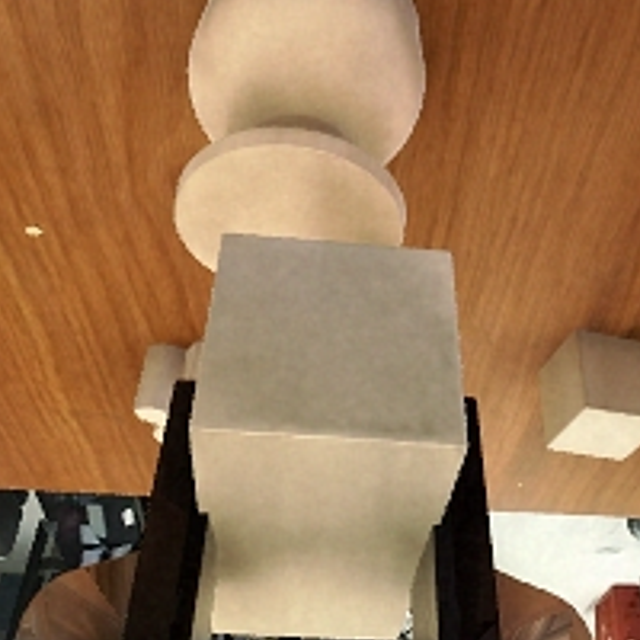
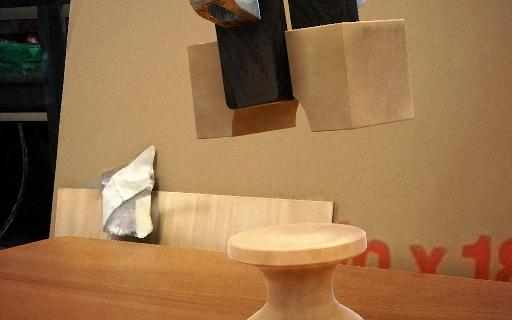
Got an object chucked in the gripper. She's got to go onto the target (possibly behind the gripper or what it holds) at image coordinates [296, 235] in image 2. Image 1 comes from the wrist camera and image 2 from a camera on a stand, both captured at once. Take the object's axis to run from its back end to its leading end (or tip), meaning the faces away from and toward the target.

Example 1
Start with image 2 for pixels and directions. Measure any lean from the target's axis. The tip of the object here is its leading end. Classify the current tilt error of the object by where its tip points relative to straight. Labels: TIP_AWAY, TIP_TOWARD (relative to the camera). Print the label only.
TIP_TOWARD
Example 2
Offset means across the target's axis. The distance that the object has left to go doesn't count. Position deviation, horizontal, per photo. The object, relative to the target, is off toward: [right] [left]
Right
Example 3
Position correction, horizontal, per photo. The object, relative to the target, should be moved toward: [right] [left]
Left
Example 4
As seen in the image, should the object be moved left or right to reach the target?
Left
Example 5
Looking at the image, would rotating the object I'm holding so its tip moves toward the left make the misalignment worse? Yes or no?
No
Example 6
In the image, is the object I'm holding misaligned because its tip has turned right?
Yes
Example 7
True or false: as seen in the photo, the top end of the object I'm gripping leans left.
True
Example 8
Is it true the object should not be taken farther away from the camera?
Yes
